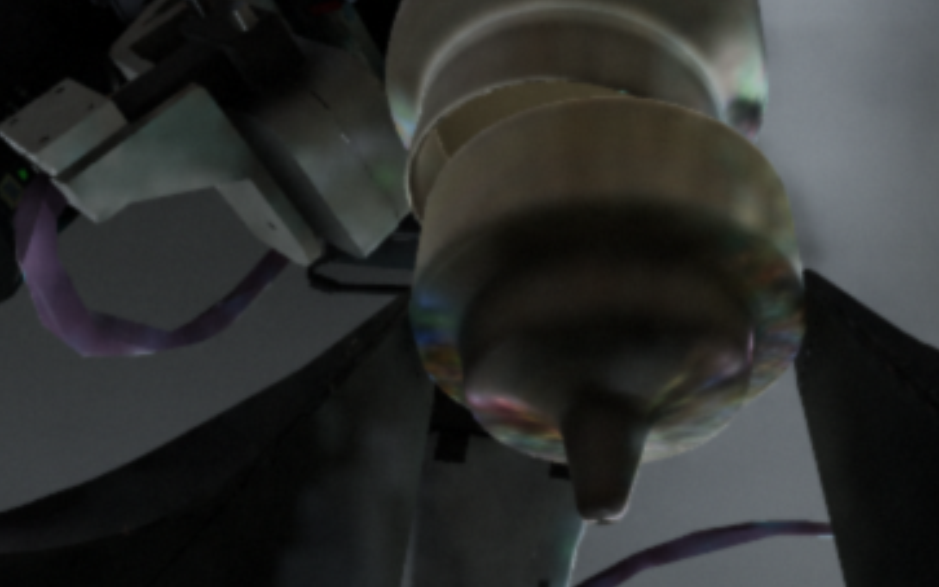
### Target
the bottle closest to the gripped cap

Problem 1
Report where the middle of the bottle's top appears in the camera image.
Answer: (566, 202)

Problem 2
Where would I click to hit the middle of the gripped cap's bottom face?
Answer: (609, 233)

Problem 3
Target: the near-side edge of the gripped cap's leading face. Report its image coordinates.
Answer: (625, 93)

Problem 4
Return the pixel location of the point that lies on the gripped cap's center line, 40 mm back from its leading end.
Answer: (612, 462)

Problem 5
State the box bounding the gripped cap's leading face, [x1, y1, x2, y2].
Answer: [424, 93, 790, 341]

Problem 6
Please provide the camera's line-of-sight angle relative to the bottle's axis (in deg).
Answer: 46°

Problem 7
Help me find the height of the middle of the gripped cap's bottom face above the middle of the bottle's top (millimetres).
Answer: 4.7 mm

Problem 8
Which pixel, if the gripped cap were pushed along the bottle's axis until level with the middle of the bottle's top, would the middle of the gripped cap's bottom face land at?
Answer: (611, 212)

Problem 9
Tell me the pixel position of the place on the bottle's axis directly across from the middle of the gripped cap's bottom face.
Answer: (563, 223)

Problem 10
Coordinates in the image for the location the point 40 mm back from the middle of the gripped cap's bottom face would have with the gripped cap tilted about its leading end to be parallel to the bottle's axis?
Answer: (595, 461)

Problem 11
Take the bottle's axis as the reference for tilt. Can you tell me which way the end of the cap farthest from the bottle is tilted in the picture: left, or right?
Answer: Right

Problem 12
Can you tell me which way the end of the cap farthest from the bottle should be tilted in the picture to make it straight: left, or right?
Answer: Left

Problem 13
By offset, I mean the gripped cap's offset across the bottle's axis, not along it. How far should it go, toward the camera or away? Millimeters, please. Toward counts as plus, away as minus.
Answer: +1.6 mm

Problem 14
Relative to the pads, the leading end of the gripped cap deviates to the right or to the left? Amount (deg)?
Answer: 0°

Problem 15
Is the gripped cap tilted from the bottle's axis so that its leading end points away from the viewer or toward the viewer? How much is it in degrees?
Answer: 0°

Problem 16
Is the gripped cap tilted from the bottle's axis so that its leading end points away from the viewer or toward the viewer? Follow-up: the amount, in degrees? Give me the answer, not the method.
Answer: 0°

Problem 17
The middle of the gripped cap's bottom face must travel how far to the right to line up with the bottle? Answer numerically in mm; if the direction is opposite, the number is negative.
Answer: -7.6

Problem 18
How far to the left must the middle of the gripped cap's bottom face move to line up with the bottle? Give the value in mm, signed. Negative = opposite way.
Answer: 7.6
